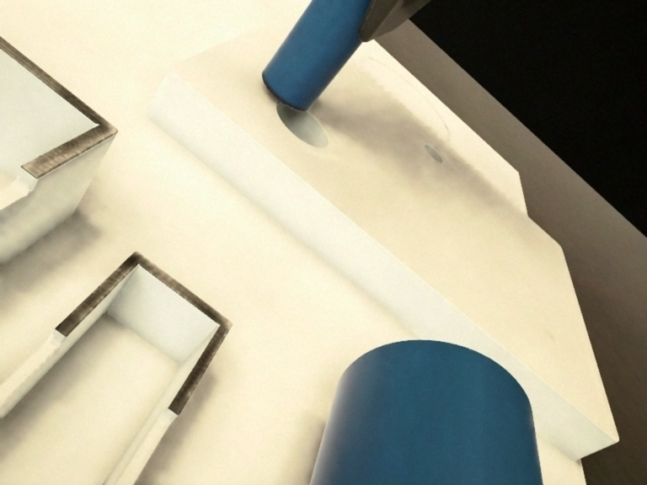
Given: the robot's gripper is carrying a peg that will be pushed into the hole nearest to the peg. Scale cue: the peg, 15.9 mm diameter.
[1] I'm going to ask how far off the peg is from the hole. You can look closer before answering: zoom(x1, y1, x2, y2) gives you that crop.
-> zoom(140, 0, 400, 260)
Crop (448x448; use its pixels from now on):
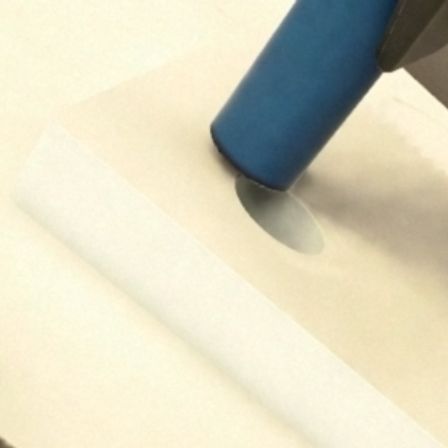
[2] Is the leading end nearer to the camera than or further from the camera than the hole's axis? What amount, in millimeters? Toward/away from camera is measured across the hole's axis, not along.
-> further, 4.2 mm
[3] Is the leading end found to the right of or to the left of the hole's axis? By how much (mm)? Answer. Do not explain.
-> left, 9.1 mm
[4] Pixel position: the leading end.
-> (250, 157)
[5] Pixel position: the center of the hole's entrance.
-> (281, 213)
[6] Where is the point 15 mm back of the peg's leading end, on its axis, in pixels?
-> (307, 81)
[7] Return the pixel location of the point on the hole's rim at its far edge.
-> (293, 195)
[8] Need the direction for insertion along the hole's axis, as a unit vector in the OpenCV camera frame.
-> [-0.60, 0.60, 0.53]
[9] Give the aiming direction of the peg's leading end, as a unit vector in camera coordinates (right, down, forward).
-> [-0.60, 0.59, 0.54]
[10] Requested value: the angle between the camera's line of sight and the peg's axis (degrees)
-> 67 degrees
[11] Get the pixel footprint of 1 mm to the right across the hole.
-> 6.5
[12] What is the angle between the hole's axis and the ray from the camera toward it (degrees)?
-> 66 degrees
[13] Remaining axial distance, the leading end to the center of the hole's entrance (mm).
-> 2.2 mm
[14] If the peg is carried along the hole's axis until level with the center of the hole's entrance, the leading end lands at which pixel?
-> (243, 167)
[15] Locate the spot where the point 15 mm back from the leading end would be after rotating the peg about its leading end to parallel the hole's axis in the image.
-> (307, 80)
